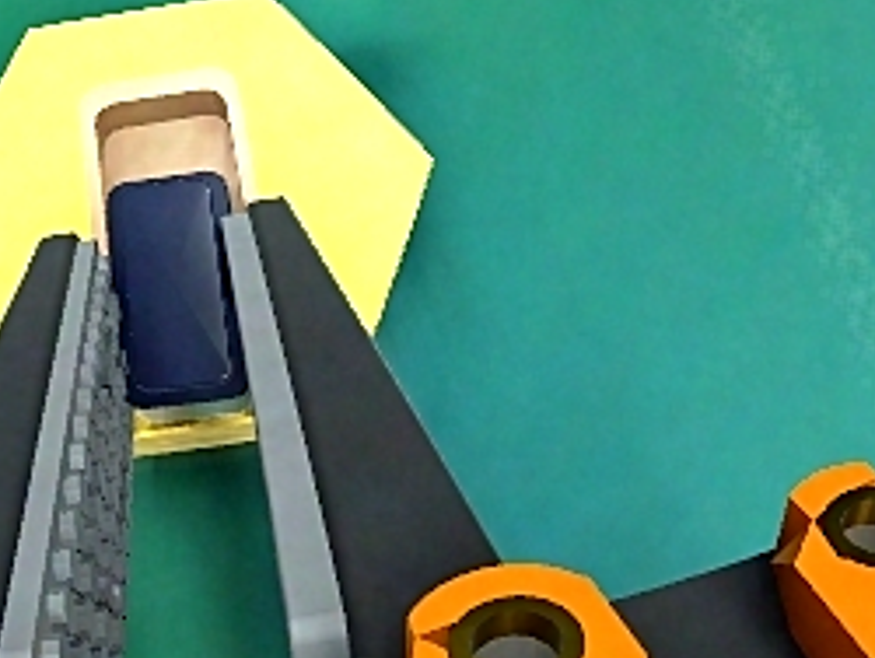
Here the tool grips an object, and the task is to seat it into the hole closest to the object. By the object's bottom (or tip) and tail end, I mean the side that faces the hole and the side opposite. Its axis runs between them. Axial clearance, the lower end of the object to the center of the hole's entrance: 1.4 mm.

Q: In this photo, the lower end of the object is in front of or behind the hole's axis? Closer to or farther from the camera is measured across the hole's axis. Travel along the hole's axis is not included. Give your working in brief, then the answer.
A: Bottom at [185, 311], hole at [172, 198]
Gap along the axis ≈ 1.4 mm
Pushed straight in, it lands at [186, 314]
Its miss has a component of 115.6 px toward the viewer
Scale that way ≈ 7.4 px/mm
Offset = 115.6 / 7.4 = 15.6 mm
Answer: In front
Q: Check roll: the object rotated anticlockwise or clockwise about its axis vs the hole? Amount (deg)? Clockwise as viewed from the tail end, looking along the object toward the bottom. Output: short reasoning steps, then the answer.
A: Across its bottom, its midline runs from [127, 318] to [244, 303]
Matched to the hole, that would run from [128, 320] to [244, 302]
So it's rolled about 1° clockwise
Answer: Clockwise, 1°
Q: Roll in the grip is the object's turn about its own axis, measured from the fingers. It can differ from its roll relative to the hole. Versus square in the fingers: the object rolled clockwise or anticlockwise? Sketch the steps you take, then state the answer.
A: Across its bottom, its midline runs from [127, 318] to [244, 303]
Square in the fingers, that would run from [128, 320] to [244, 301]
So it's rolled about 2° clockwise
Answer: Clockwise
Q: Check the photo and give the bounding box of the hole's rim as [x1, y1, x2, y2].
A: [92, 85, 260, 322]
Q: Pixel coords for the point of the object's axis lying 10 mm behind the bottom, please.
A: [177, 288]
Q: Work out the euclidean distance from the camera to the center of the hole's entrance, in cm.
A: 12.5 cm
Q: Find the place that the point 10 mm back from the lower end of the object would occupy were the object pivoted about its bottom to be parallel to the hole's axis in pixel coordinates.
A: [178, 287]
